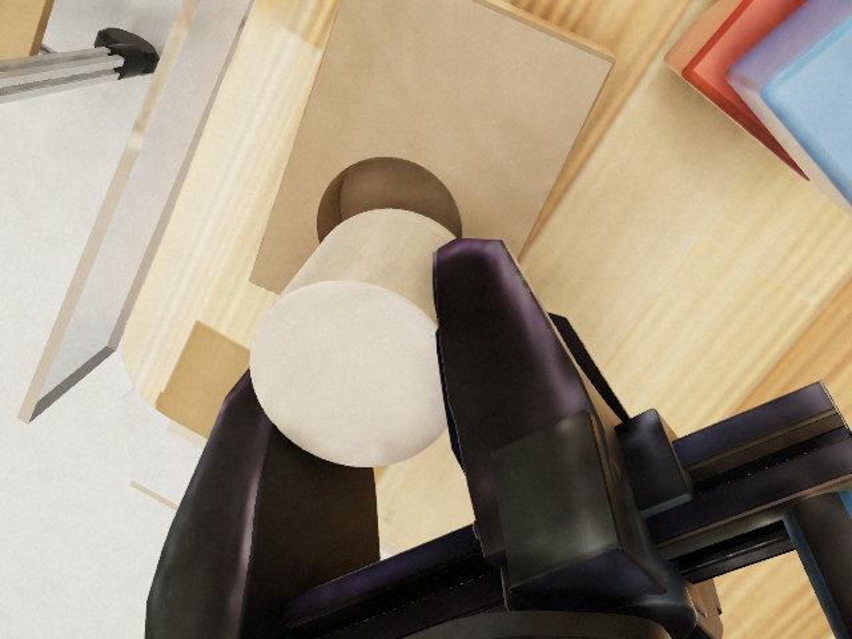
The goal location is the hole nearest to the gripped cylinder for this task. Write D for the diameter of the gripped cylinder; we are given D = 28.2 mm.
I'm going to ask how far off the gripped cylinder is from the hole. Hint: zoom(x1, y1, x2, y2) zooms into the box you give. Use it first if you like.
zoom(200, 130, 580, 510)
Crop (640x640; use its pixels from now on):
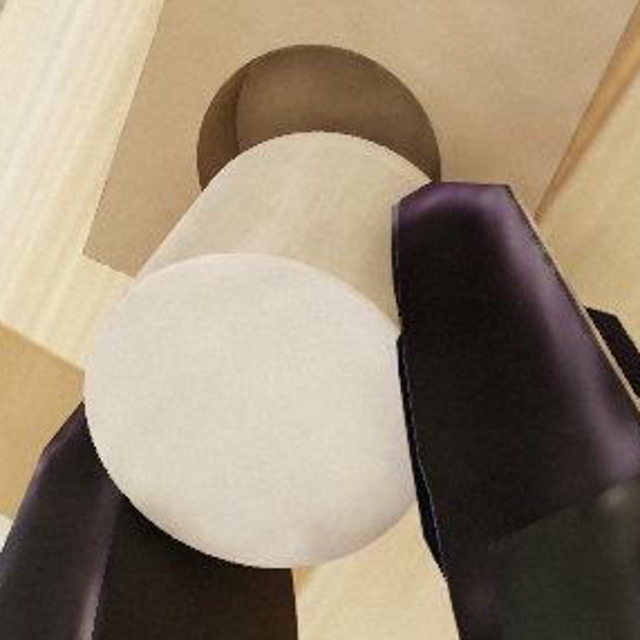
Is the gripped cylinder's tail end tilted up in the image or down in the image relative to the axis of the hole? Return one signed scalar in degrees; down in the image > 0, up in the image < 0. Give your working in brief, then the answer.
Leading end at [328, 269]
20 mm back along its center line: [283, 363]
If it were straight, that would be at [281, 352]
The difference has a component of 10.6 px down in the image
At about 10.85 px/mm, that's 10.6 / 10.85 = 1.0 mm
Its tail end leans asin(1.0 / 20) = 3° that way, so its leading end points up in the image
So: 3
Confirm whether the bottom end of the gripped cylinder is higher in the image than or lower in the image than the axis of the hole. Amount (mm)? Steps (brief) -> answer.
Leading end at [328, 269], hole at [317, 169]
Gap along the axis ≈ 26.1 mm
Pushed straight in, it lands at [372, 190]
Its miss has a component of 18.5 px down in the image
Scale that way ≈ 8.35 px/mm
Offset = 18.5 / 8.35 = 2.2 mm
So: Lower, 2.2 mm
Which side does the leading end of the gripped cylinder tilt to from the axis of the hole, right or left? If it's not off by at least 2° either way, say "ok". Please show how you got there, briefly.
Leading end at [328, 269]
20 mm back along its center line: [283, 363]
If it were straight, that would be at [281, 352]
The difference has a component of 1.7 px right
At about 11.61 px/mm, that's 1.7 / 11.61 = 0.1 mm
Its tail end leans asin(0.1 / 20) = 0° that way
So: ok
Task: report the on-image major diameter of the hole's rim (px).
251 px
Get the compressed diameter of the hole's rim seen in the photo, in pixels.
234 px
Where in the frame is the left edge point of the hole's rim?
[196, 163]
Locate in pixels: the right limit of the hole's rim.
[441, 175]
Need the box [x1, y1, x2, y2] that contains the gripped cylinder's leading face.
[188, 131, 470, 396]
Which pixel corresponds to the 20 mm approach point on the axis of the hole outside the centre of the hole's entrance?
[277, 224]
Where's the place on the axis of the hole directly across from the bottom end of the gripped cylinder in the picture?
[263, 244]
